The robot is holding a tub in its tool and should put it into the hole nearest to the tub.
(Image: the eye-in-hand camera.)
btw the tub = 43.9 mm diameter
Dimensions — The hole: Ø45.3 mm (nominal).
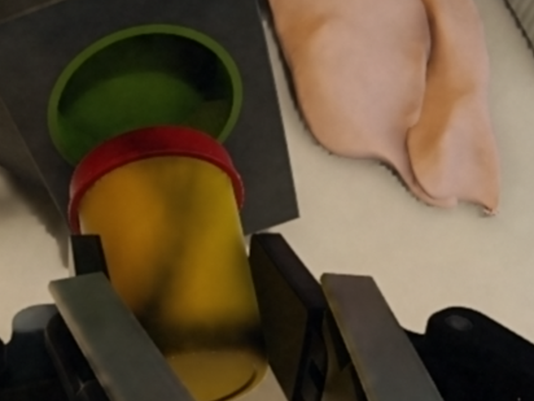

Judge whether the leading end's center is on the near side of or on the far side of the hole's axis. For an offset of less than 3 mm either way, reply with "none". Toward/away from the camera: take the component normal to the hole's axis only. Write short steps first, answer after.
Leading end at (151, 181), hole at (146, 110)
Gap along the axis ≈ 8.4 mm
Pushed straight in, it lands at (145, 159)
Its miss has a component of 46.3 px to the far side
Scale that way ≈ 2.94 px/mm
Offset = 46.3 / 2.94 = 15.7 mm
So: far side
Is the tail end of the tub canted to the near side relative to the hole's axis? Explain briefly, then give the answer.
If it were straight, the tub would be seen about 45° from end-on
It's seen about 51° from end-on
Its tail end leans 51 - 45 = 6° to the far side, so its leading end points to the near side
So: no
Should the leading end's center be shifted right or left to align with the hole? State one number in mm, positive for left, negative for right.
-4.4
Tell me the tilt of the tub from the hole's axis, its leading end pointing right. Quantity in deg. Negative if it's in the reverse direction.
5
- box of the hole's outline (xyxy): [57, 33, 233, 178]
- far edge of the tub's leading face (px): (167, 226)
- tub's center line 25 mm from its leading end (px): (167, 262)
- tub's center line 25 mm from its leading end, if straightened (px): (173, 253)
